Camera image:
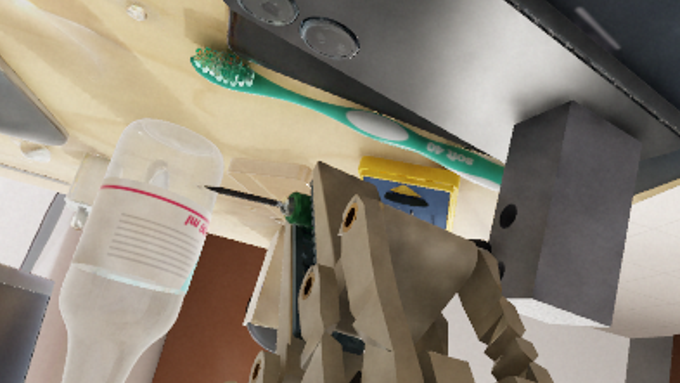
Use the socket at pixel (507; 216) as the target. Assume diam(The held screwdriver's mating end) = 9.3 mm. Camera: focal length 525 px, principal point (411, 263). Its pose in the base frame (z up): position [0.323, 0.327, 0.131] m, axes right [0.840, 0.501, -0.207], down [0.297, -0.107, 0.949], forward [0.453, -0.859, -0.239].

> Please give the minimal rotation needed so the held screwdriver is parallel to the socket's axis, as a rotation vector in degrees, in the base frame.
[0, -10, 10]
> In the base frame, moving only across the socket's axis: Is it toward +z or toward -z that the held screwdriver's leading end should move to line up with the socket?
-z
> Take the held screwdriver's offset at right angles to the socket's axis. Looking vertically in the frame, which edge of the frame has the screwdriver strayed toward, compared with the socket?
The bottom edge
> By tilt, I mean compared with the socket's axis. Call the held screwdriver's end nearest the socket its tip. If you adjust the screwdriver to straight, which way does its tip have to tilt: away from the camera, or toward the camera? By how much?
Toward the camera, 13.0 degrees
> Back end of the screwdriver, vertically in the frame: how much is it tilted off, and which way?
5.2°, down
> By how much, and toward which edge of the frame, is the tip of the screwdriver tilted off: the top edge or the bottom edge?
5.2° toward the top edge
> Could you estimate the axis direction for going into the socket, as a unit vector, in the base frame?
[1.00, 0.00, 0.00]
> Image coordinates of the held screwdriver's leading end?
(484, 252)
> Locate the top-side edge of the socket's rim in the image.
(513, 203)
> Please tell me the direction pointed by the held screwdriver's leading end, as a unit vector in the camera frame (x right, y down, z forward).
[0.76, 0.14, 0.63]
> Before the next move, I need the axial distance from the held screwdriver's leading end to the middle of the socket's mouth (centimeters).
0.24 cm
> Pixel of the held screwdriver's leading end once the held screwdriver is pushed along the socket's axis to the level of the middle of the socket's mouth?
(488, 254)
